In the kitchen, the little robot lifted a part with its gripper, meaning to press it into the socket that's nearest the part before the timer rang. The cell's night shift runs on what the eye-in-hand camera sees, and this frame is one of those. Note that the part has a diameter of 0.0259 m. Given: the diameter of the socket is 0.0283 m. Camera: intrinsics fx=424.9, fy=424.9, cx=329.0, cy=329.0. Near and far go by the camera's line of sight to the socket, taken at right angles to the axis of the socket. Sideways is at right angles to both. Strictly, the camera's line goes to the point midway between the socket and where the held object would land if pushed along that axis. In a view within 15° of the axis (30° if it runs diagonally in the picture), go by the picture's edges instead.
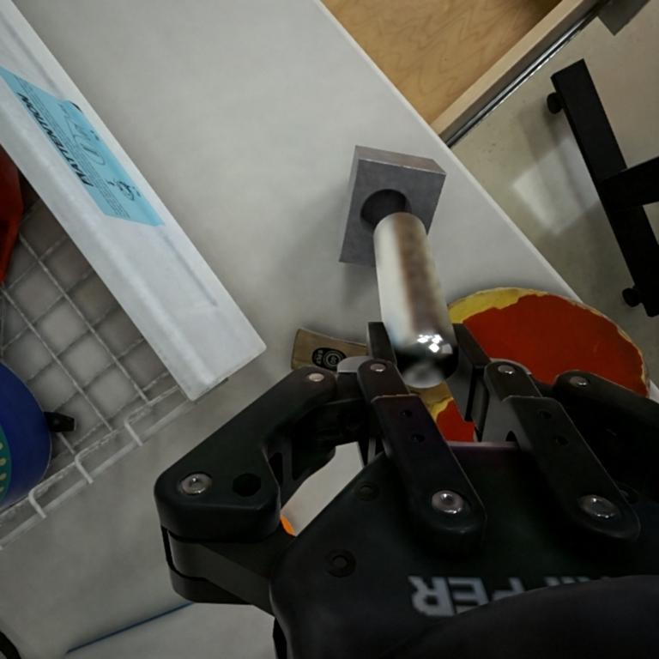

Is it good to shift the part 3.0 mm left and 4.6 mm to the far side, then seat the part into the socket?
No. That move goes the wrong way. Swing the part's rear end 5° right and 9° to the near side, pivoting on its leading end. Move the part 3.0 mm left and 4.6 mm to the near side. Then guide it straight in.
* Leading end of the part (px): [398, 234]
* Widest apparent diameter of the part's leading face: 52 px
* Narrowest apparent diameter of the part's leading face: 44 px
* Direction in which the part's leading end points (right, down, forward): [0.02, -0.68, 0.73]
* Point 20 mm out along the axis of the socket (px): [390, 228]
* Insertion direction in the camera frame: [0.00, -0.54, 0.84]
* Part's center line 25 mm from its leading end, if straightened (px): [406, 253]
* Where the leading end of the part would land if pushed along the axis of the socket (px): [393, 220]
